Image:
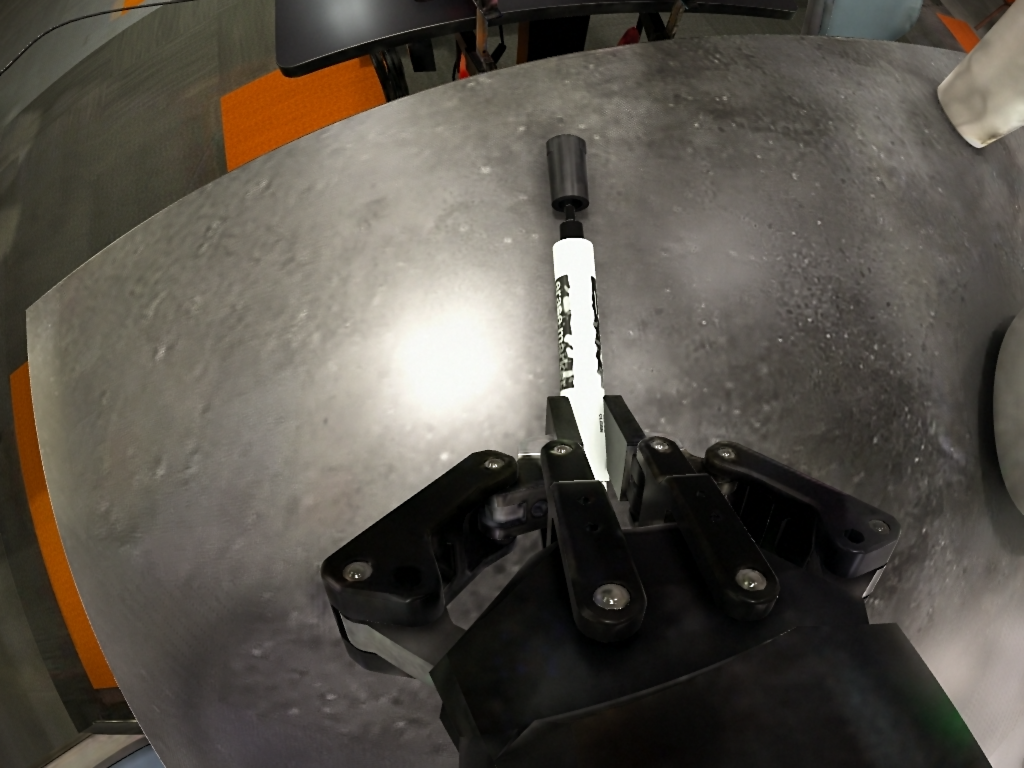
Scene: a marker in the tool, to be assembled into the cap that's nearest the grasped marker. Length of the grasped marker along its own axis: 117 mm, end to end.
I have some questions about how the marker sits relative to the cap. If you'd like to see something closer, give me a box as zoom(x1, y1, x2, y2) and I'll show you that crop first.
zoom(520, 140, 650, 270)
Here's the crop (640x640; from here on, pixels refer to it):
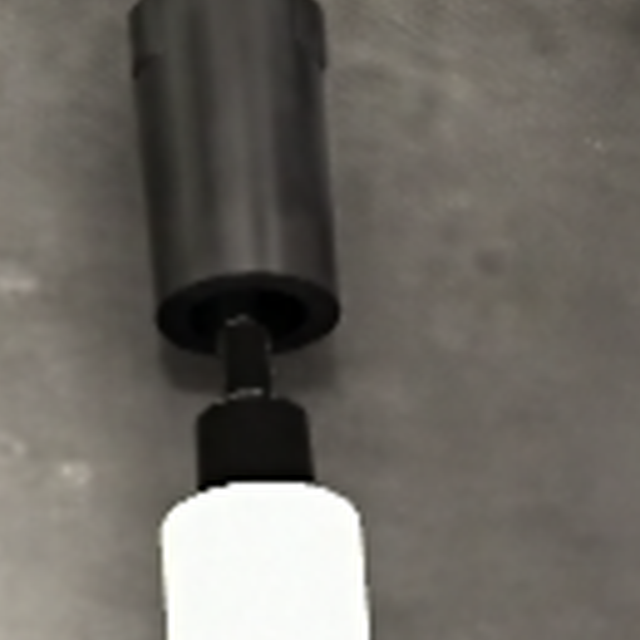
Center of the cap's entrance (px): (248, 316)
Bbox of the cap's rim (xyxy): [187, 287, 308, 344]
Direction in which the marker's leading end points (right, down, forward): [-0.02, -0.98, 0.21]
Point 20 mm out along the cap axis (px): (263, 525)
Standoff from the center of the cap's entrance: 2.5 mm
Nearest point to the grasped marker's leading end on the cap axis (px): (250, 342)
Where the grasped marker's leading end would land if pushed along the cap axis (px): (240, 288)

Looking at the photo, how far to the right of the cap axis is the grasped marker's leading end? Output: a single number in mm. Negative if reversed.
-0.5

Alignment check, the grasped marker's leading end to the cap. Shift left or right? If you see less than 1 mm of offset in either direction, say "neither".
neither

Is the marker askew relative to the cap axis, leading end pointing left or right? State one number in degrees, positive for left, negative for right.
1

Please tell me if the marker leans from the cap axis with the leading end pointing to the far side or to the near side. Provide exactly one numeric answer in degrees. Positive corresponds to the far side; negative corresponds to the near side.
5

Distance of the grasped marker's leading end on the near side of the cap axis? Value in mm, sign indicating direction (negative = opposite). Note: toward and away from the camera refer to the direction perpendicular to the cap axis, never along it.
5.2

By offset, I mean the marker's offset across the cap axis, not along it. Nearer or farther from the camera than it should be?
nearer
